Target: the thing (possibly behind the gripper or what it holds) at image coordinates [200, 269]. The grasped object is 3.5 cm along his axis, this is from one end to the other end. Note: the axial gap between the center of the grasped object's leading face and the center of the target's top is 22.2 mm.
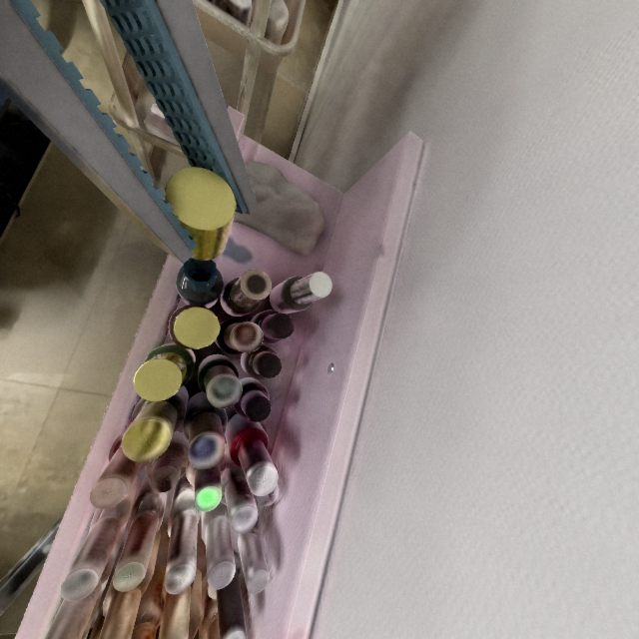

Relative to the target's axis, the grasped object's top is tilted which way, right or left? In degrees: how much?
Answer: 0°
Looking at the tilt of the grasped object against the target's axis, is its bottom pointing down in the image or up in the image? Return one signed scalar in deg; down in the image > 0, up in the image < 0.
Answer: +1
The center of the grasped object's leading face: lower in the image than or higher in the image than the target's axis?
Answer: Higher
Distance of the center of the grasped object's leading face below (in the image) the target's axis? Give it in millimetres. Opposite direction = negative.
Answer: -9.4
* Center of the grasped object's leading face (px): (201, 237)
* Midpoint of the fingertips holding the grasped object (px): (200, 216)
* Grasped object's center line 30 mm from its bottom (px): (202, 205)
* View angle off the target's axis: 13°
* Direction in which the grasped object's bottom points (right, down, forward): [-0.42, 0.06, 0.91]
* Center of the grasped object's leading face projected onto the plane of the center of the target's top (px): (201, 251)
